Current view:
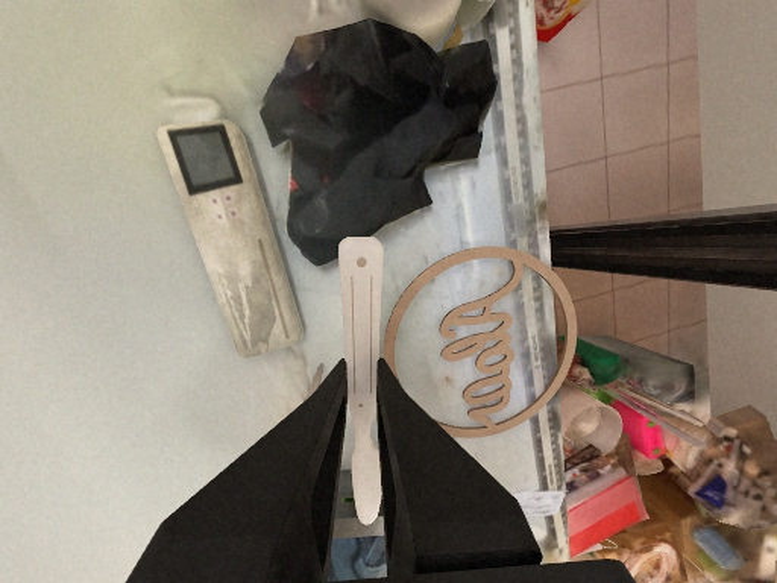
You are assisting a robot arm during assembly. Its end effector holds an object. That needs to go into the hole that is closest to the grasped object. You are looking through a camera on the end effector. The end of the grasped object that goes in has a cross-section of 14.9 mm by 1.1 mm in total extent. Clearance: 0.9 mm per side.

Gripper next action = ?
Tilt the object's back end 3.1° to the right, pivoting on its leading end. Roll it 6.1° clockwise, as seen from its back end. Shift the object 10.5 mm to the left and 17.3 mm away from the viewer. Then push it straight in.
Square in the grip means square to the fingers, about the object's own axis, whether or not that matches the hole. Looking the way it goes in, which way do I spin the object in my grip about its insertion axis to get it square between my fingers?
Clockwise
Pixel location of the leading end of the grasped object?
[368, 523]
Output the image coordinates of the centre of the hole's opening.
[355, 499]
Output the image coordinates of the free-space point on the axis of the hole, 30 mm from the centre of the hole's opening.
[356, 475]
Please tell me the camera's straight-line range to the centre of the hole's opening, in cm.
24.2 cm
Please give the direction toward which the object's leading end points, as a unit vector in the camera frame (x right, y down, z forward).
[-0.03, 0.91, 0.40]
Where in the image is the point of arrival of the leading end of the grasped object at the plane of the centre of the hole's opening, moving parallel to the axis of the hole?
[367, 529]
